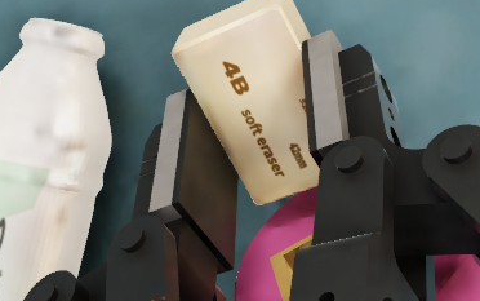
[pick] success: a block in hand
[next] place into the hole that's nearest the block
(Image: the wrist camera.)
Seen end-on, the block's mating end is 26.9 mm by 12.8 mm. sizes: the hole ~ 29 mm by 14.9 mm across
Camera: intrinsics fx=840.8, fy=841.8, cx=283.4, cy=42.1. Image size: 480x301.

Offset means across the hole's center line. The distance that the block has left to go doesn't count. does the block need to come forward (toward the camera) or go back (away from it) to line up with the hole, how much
forward, 20 mm
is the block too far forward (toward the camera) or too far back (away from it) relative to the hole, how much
too far back, 20 mm
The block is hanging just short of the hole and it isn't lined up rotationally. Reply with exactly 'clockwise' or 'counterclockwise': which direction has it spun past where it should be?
clockwise
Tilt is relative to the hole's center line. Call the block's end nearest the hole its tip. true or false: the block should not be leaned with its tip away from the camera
false
